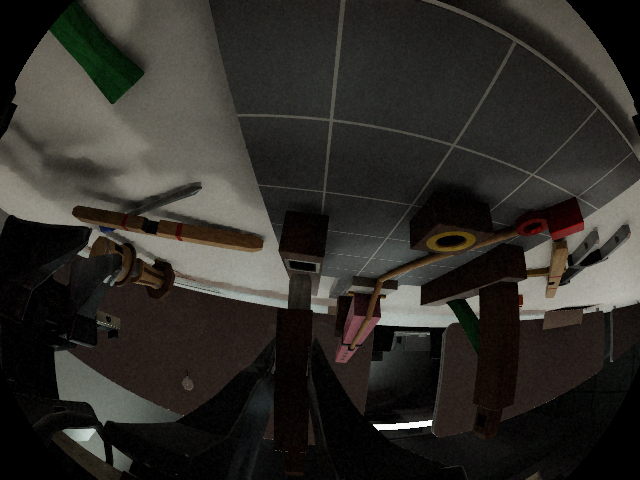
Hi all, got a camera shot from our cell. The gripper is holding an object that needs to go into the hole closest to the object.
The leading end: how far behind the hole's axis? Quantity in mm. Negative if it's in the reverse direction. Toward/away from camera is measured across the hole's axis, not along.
+5
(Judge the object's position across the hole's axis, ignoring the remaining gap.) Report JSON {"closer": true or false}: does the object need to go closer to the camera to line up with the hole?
{"closer": true}
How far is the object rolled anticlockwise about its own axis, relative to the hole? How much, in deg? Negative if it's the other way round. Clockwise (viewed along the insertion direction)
0
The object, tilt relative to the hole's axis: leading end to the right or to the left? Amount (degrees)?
Left, 5 degrees
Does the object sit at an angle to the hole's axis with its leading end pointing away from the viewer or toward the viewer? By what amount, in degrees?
Toward, 3 degrees
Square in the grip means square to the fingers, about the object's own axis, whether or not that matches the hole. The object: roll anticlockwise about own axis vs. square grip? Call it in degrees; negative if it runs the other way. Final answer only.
-2
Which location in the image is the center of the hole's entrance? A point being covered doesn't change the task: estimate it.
(302, 266)
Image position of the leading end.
(301, 275)
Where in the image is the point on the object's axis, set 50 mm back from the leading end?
(296, 381)
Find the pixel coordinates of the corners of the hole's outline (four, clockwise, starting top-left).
(288, 260), (315, 264), (314, 271), (291, 268)
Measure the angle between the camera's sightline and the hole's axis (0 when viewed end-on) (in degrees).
75 degrees
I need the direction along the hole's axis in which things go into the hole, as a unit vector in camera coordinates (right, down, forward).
[0.12, -0.92, 0.37]
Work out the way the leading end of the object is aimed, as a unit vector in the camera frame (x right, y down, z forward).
[0.04, -0.95, 0.32]
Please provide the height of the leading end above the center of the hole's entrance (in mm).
3 mm
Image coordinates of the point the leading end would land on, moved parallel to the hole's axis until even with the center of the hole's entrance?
(302, 269)
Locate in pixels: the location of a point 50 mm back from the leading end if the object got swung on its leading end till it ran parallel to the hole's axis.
(286, 381)
